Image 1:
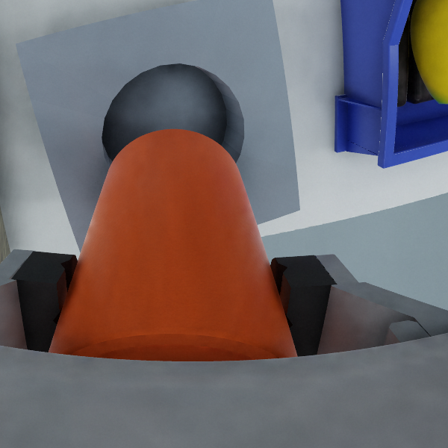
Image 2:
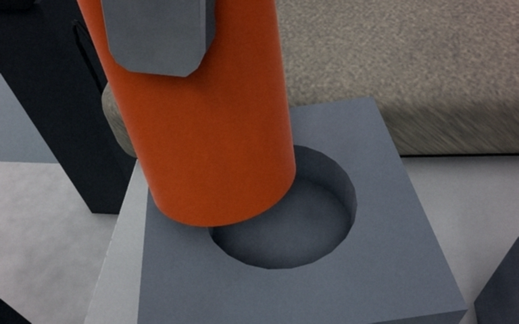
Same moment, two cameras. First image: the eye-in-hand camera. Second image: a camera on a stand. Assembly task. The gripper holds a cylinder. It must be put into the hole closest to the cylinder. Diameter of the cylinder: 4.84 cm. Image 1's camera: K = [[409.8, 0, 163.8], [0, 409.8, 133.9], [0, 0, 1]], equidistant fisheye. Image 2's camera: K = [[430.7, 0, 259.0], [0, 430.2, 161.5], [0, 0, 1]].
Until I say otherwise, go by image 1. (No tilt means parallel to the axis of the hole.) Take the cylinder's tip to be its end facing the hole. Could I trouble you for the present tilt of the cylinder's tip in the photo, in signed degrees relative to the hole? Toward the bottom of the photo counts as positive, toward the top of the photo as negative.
-5°
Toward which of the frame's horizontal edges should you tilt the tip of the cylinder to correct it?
Toward the bottom edge
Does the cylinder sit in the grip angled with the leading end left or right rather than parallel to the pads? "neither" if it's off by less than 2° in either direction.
neither
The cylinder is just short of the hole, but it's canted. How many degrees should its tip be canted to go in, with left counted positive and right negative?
+12°
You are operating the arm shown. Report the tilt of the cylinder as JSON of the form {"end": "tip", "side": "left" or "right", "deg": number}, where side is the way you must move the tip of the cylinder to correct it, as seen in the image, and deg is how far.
{"end": "tip", "side": "left", "deg": 12}
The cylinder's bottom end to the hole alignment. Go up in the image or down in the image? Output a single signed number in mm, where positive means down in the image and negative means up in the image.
-18
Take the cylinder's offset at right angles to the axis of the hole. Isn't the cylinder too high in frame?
No
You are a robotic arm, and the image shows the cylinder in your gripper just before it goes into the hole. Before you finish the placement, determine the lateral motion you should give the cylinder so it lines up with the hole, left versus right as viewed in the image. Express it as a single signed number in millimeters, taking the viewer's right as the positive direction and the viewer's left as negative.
+2 mm
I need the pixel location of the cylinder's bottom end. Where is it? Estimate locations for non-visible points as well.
(173, 193)
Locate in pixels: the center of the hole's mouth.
(175, 137)
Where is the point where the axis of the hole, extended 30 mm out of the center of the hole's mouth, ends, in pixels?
(198, 164)
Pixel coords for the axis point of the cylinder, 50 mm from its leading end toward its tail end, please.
(173, 288)
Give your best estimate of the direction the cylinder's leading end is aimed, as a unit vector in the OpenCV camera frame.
[0.02, -0.34, 0.94]
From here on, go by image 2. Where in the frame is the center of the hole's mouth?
(278, 199)
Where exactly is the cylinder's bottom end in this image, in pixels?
(224, 176)
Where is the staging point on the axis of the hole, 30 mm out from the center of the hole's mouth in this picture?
(273, 137)
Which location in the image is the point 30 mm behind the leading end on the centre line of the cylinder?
(204, 97)
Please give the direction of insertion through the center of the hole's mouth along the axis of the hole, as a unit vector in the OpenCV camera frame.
[0.09, 0.66, 0.74]
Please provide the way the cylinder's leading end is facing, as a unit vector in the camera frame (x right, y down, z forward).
[0.15, 0.80, 0.58]
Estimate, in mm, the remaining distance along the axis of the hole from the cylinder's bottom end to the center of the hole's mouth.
8 mm
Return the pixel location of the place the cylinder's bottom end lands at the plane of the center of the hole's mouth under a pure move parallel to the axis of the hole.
(227, 191)
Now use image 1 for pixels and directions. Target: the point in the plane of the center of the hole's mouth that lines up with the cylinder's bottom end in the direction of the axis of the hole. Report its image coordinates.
(168, 184)
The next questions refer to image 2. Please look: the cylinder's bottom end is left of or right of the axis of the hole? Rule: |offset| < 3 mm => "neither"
Left
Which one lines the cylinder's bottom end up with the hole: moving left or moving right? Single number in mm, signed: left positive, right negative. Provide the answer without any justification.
-17
